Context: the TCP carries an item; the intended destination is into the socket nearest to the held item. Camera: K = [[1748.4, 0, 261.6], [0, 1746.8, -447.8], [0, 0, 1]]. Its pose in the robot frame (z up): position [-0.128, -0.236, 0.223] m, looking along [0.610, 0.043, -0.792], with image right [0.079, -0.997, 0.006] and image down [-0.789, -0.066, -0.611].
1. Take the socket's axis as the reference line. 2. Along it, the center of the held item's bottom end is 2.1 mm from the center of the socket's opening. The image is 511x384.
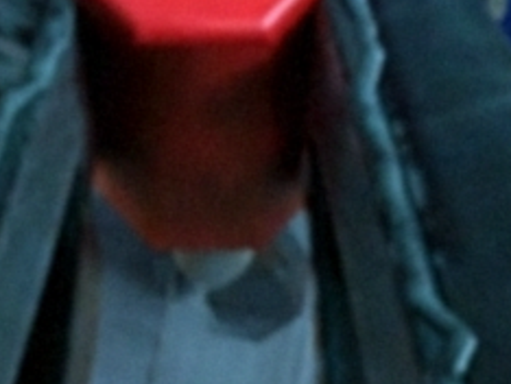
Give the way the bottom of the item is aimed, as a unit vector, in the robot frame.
[-0.03, 0.01, -1.00]
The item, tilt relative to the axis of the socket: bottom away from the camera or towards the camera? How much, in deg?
2° towards
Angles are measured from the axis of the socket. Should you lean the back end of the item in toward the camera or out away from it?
toward
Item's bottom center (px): [213, 271]
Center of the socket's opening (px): [247, 274]
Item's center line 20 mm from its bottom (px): [211, 171]
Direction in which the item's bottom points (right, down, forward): [-0.01, 0.64, 0.77]
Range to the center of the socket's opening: 14.0 cm
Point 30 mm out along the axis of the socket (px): [247, 132]
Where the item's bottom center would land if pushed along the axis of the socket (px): [214, 279]
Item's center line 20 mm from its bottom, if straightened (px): [208, 181]
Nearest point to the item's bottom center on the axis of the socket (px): [247, 265]
